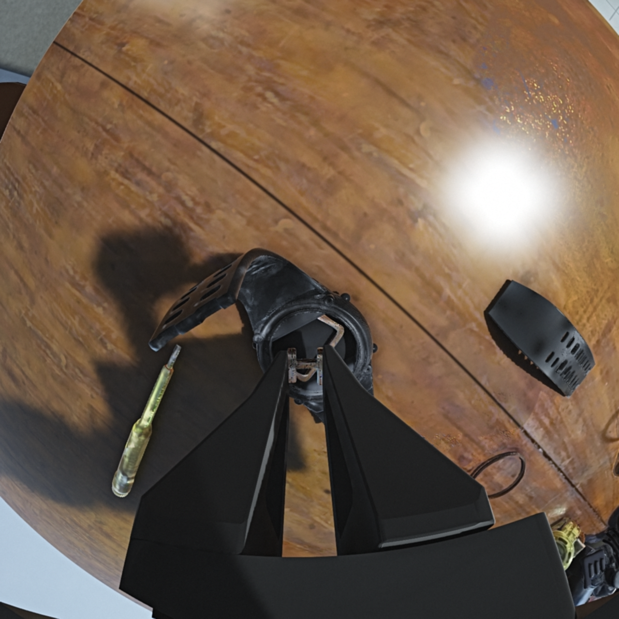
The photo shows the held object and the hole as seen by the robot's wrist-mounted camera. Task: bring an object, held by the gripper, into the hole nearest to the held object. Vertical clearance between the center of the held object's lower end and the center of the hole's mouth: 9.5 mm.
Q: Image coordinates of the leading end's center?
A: [306, 364]
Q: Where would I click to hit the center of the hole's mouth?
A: [312, 355]
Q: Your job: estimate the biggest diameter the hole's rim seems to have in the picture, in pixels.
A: 90
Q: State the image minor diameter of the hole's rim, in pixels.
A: 82
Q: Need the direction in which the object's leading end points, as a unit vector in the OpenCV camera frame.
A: [-0.01, -0.22, 0.98]
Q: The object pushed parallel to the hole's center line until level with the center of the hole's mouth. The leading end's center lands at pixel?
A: [308, 354]
